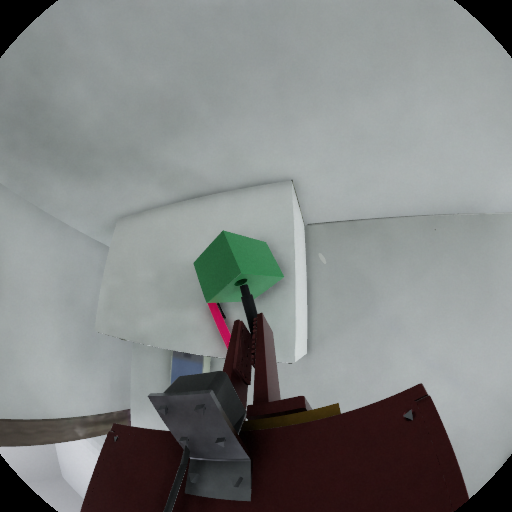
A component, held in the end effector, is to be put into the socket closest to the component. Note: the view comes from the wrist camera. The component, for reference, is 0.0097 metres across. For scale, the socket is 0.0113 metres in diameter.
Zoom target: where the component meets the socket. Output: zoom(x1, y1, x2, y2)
zoom(200, 250, 300, 350)
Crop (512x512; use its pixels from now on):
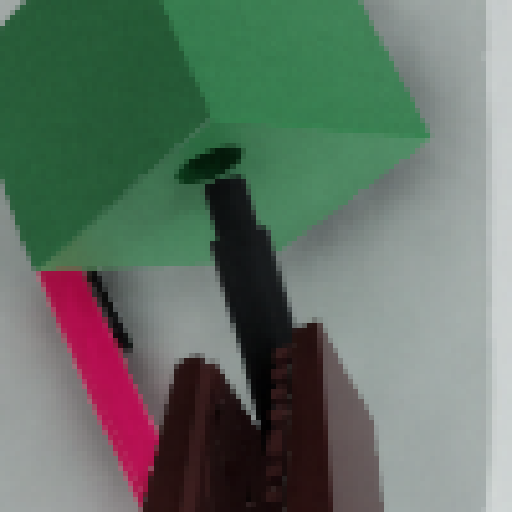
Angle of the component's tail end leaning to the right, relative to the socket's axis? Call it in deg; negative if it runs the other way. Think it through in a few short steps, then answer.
Leading end at (224, 184)
30 mm back along its center line: (275, 367)
If it were straight, that would be at (300, 356)
The difference has a component of 27.0 px to the left
At about 6.73 px/mm, that's 27.0 / 6.73 = 4.0 mm
Its tail end leans asin(4.0 / 30) = 8° that way, so its leading end points to the right
=> -8
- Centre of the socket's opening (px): (209, 165)
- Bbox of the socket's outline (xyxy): [175, 146, 243, 184]
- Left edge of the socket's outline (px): (176, 179)
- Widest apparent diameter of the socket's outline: 73 px
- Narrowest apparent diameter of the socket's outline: 28 px
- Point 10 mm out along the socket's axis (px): (233, 221)
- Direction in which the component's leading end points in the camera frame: [-0.27, -0.87, 0.42]
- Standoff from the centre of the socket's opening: 3.1 mm
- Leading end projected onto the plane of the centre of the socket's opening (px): (217, 167)
